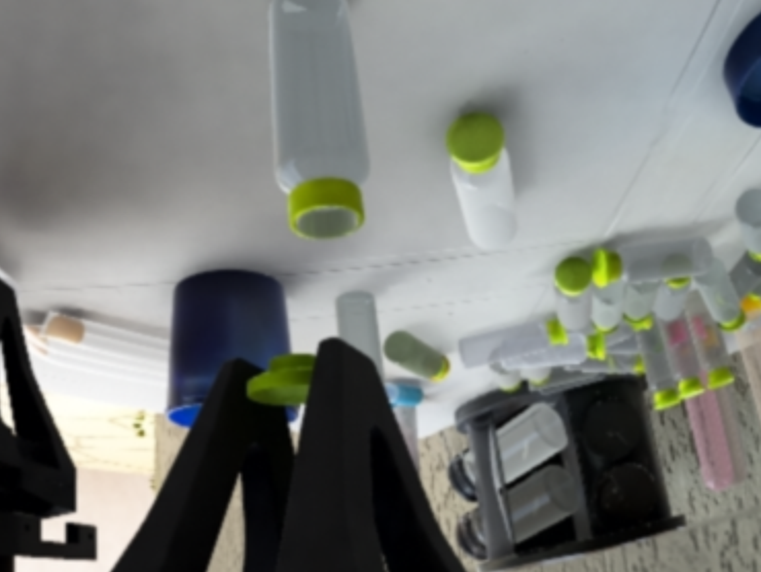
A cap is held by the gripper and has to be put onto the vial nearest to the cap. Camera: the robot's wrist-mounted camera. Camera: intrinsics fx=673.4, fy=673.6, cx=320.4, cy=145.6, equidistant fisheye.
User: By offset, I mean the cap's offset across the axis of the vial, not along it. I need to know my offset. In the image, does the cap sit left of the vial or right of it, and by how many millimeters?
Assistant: Left of it, 8 mm

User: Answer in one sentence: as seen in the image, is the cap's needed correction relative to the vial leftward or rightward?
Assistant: Its needed correction is rightward.

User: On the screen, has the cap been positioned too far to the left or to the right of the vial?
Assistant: It has been positioned too far to the left.

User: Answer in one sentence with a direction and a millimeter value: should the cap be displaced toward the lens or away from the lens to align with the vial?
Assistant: It should be displaced 3 mm toward the lens.

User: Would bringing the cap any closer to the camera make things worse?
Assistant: No
